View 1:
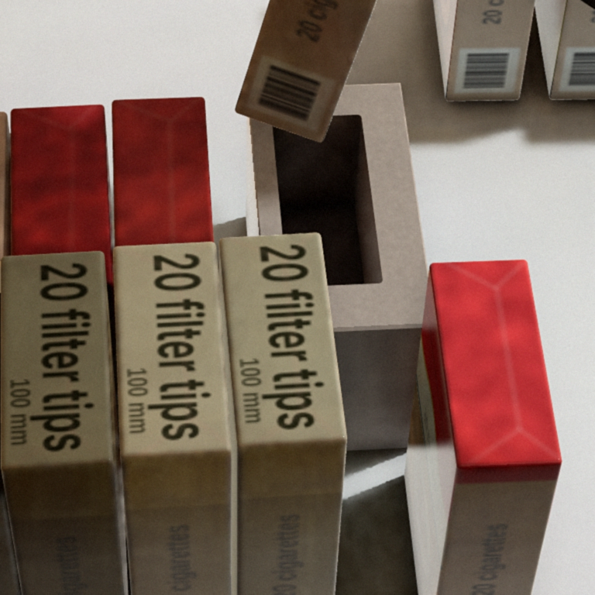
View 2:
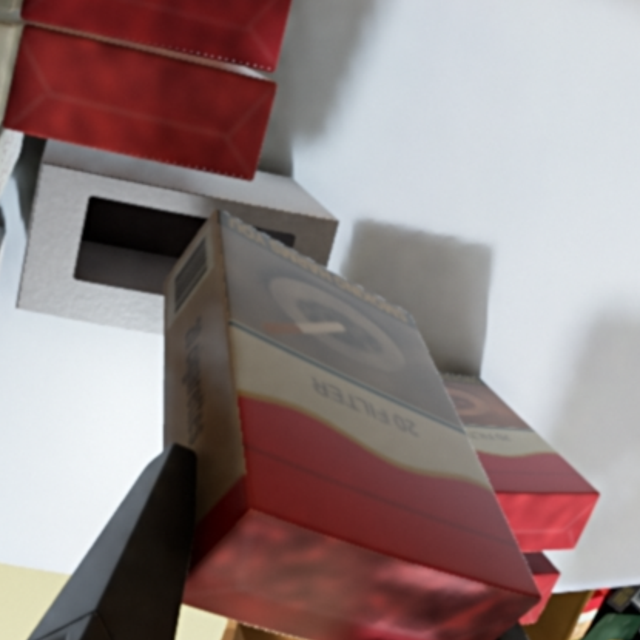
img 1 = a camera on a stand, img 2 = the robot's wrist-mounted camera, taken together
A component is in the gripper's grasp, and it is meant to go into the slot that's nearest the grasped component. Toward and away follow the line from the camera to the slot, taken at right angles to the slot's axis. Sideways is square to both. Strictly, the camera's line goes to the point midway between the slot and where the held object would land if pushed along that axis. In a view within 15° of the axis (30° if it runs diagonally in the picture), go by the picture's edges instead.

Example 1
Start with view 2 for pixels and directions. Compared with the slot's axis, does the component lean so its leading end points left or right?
Right

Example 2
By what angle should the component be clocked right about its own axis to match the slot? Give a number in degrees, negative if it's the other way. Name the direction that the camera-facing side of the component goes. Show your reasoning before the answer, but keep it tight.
Across its leading end, its midline runs from (264, 333) to (319, 262)
Matched to the slot, that would run from (277, 338) to (305, 257)
So it's rolled about 18° right
Answer: -18

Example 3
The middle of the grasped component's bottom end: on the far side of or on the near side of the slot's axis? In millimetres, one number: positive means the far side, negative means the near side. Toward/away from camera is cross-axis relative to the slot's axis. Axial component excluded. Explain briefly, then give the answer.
View 2: leading end at (291, 299), slot at (185, 257)
View 1: leading end at (305, 49), slot at (325, 197)
Let g be the gap along the axis, d the offset away from view 2's camera, and s the offset to the right in view 2
s ≈ 18.4 mm
In view 2 it looks 17.6 mm out along the axis: 0.34 g + 0.93 d - 0.12 s = 17.6
In view 1 it looks 36.2 mm out along the axis: 0.65 g + 0.55 d + 0.52 s = 36.2
Solving: g = 33.2 mm, d = 9.2 mm
Answer: 9.2

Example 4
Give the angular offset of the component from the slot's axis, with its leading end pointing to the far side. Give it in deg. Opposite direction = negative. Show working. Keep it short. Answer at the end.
If it were straight, the component would be seen about 26° from end-on
It's seen about 33° from end-on
Its tail end leans 33 - 26 = 7° to the far side, so its leading end points to the near side
Answer: -7

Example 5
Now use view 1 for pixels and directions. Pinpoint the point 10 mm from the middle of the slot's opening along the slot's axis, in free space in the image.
(326, 171)

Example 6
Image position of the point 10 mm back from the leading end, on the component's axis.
(314, 22)

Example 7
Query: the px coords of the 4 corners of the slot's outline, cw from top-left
(271, 117), (361, 114), (383, 283), (287, 287)

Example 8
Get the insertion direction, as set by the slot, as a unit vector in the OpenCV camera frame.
[-0.02, 0.61, 0.79]

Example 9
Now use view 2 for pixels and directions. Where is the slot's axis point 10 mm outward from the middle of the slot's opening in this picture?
(190, 270)

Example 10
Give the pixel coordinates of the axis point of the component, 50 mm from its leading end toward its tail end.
(327, 444)

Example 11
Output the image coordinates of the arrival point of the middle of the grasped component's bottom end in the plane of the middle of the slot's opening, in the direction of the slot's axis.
(261, 254)

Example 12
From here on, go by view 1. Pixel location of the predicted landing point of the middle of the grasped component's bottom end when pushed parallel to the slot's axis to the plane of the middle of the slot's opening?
(301, 140)
